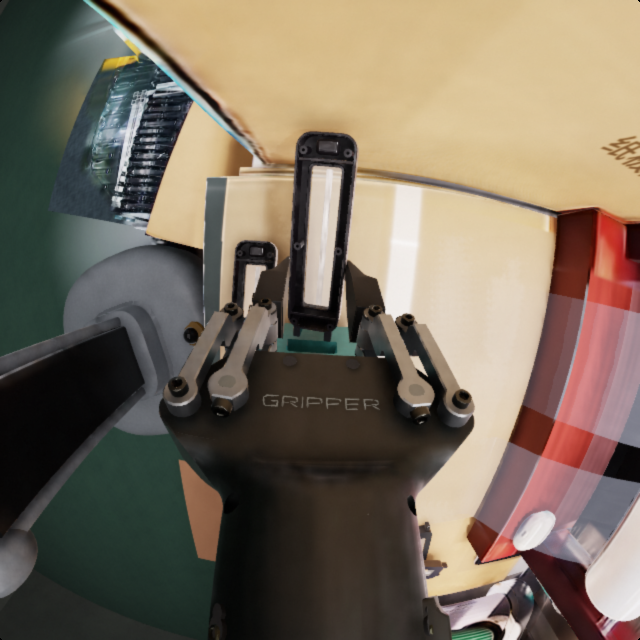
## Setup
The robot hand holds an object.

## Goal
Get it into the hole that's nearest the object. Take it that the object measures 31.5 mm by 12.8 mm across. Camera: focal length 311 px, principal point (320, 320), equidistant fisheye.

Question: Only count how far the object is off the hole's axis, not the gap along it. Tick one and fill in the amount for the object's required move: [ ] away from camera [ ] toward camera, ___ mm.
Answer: Toward camera, 5.2 mm
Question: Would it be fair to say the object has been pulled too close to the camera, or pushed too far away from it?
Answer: pushed
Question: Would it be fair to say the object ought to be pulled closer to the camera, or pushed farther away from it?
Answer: pulled
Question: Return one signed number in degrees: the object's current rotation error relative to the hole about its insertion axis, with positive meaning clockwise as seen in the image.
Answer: 11
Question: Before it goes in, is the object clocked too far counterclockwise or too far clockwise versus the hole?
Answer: clockwise
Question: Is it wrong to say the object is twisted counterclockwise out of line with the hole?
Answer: Yes
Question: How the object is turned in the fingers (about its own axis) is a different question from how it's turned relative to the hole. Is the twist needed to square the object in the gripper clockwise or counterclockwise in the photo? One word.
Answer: counterclockwise
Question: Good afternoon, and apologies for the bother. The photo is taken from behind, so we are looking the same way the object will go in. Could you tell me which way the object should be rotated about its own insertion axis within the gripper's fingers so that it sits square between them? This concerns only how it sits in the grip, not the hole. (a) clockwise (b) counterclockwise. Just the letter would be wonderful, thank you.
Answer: b
